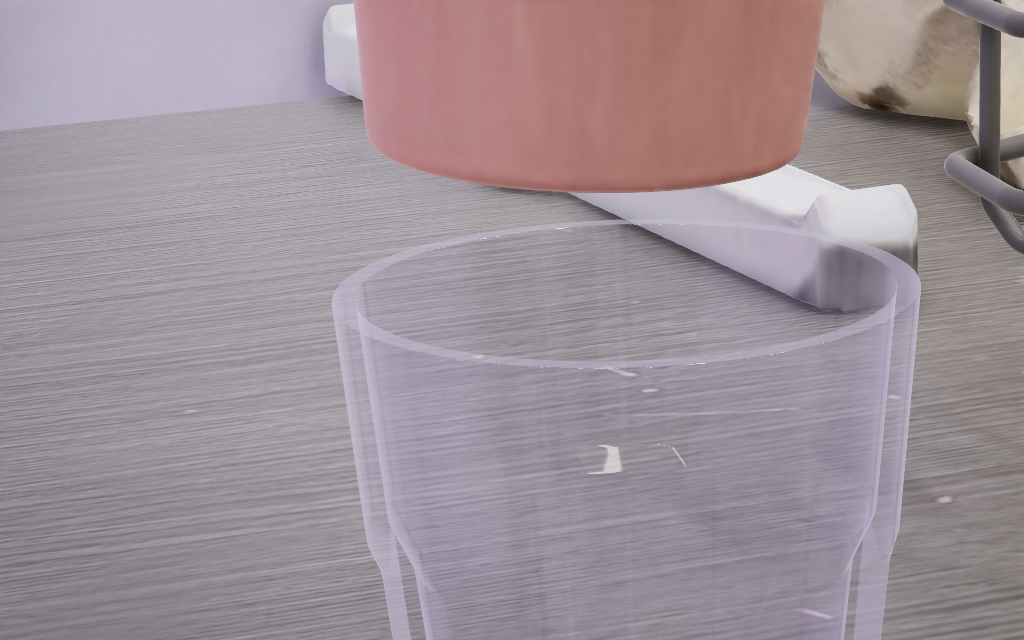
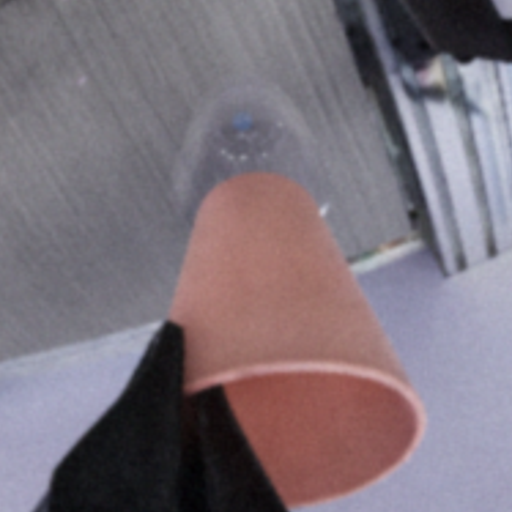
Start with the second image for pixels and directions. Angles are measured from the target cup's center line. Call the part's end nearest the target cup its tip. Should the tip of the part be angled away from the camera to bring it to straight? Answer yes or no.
no
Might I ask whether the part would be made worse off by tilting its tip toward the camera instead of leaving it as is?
No
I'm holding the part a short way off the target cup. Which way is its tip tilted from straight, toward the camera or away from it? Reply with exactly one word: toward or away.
away
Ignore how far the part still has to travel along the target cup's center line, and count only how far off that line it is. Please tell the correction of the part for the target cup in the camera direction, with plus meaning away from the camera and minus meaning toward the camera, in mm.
-5.2 mm
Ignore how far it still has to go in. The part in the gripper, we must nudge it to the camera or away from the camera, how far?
To the camera, 5.2 mm.
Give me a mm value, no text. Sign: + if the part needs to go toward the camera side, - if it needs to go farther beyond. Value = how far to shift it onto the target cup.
5.2
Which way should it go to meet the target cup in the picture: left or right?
Left
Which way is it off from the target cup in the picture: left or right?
Right
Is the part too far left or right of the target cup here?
right
